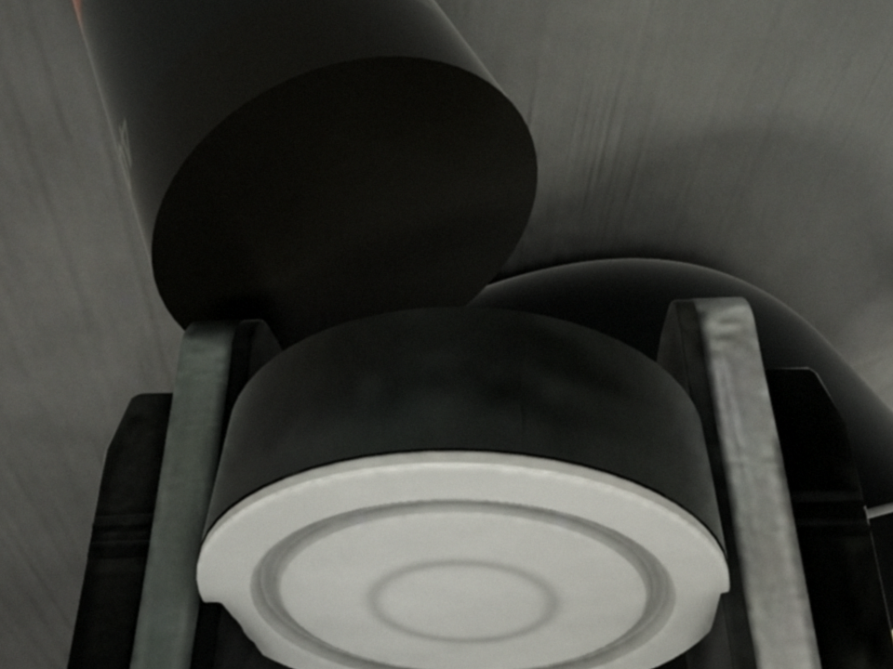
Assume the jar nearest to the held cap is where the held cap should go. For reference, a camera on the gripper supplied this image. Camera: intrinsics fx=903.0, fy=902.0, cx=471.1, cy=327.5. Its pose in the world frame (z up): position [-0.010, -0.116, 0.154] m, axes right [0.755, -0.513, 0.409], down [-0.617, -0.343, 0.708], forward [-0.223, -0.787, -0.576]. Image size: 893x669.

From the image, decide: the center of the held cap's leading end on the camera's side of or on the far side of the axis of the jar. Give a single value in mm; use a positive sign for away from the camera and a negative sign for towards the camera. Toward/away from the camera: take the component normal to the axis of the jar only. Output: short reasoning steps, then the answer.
Leading end at (466, 465), jar at (359, 235)
Gap along the axis ≈ 27.1 mm
Pushed straight on, it lands at (360, 258)
Its miss has a component of 20.5 px away from the camera
Scale that way ≈ 6.69 px/mm
Offset = 20.5 / 6.69 = 3.1 mm
=> 3.1
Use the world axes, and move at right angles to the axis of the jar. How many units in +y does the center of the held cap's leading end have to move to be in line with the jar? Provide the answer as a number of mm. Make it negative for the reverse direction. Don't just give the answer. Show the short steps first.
Move right ≈ 1.0 mm, along [0.94, -0.35, 0.00]
Move away from the camera ≈ -3.1 mm, along [-0.35, -0.94, 0.00]
y: 1.0 × -0.35 + -3.1 × -0.94 = 2.6 mm
=> 2.6
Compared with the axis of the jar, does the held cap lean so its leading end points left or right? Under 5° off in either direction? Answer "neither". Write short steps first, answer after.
Leading end at (466, 465)
10 mm back along its center line: (463, 572)
If it were straight, that would be at (516, 564)
The difference has a component of 50.7 px left
At about 12.56 px/mm, that's 50.7 / 12.56 = 4.0 mm
Its tail end leans asin(4.0 / 10) = 24° that way, so its leading end points right
=> Right
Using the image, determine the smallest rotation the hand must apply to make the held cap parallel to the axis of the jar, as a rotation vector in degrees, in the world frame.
[16, 19, 0]
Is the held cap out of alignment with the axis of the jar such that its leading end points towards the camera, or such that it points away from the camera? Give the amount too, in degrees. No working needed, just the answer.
9° away
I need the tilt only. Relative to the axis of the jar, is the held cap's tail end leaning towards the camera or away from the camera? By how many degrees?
9° towards
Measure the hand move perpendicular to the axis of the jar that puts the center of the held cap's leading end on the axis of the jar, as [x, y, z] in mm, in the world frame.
[2.0, 2.5, 0.0]
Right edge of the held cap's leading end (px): (704, 432)
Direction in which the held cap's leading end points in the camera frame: [0.02, -0.75, 0.66]
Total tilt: 25°
